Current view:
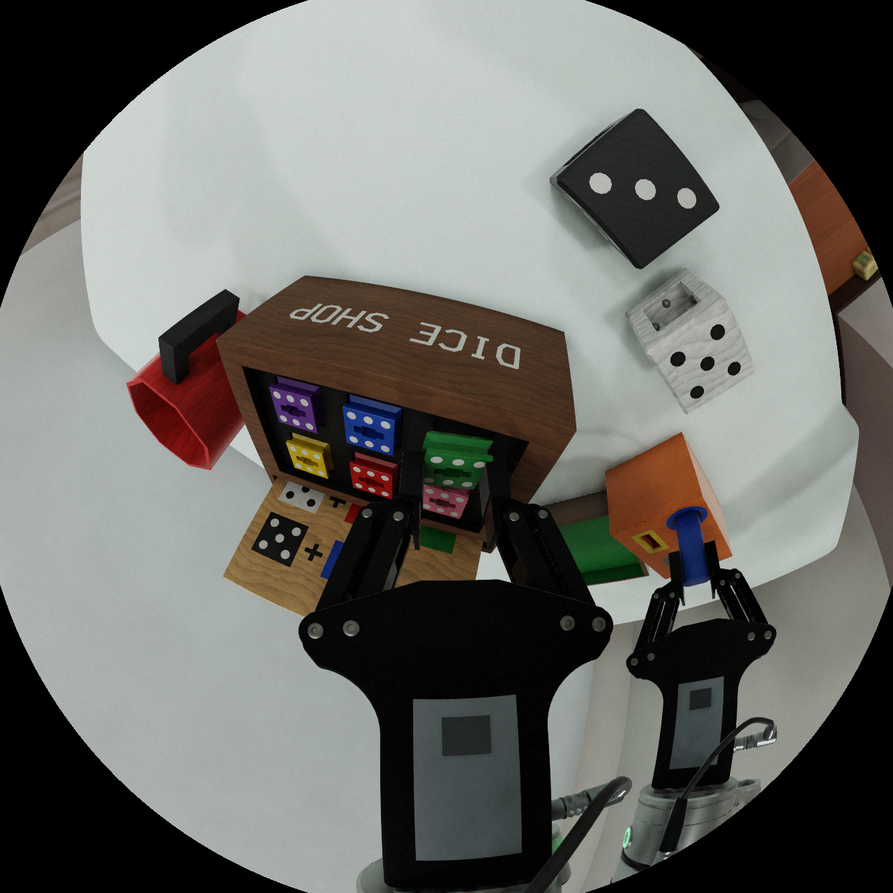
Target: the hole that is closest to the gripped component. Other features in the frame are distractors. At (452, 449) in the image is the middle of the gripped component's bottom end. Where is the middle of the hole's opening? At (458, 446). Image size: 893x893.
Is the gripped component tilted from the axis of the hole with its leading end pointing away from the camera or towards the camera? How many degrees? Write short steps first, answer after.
Leading end at (452, 449)
10 mm back along its center line: (452, 470)
If it were straight, that would be at (447, 468)
The difference has a component of 1.6 px away from the camera
At about 1.52 px/mm, that's 1.6 / 1.52 = 1.1 mm
Its rear end leans asin(1.1 / 10) = 6° that way, so its leading end points towards the camera
Final answer: 6 degrees towards
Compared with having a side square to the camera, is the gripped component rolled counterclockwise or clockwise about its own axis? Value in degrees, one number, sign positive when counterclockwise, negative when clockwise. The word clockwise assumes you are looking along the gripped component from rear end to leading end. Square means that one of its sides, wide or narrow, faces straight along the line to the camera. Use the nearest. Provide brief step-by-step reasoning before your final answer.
Across its leading end, its midline runs from (423, 446) to (480, 453)
Square to the camera, that would run from (423, 450) to (482, 449)
So it's rolled about 14° clockwise
Final answer: -14
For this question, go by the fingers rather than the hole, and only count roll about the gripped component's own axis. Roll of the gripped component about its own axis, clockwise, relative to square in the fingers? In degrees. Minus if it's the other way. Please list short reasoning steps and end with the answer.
Across its leading end, its midline runs from (423, 446) to (480, 453)
Square in the fingers, that would run from (422, 448) to (481, 450)
So it's rolled about 10° clockwise
Final answer: 10
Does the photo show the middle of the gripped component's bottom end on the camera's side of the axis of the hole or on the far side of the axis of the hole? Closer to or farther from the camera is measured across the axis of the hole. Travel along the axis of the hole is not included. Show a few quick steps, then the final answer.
Leading end at (452, 449), hole at (458, 446)
Gap along the axis ≈ 12.9 mm
Pushed straight in, it lands at (458, 428)
Its miss has a component of 17.1 px towards the camera
Scale that way ≈ 1.5 px/mm
Offset = 17.1 / 1.5 = 11.4 mm
Final answer: camera's side
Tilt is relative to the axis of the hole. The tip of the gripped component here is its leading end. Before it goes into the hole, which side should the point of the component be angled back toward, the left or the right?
It should be angled back toward the right.
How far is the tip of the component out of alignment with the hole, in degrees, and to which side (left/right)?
14 degrees, left
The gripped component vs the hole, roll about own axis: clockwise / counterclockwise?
clockwise
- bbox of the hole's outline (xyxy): [426, 416, 496, 471]
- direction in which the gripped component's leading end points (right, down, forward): [0.00, -0.83, 0.56]
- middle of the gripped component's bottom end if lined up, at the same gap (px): (453, 467)
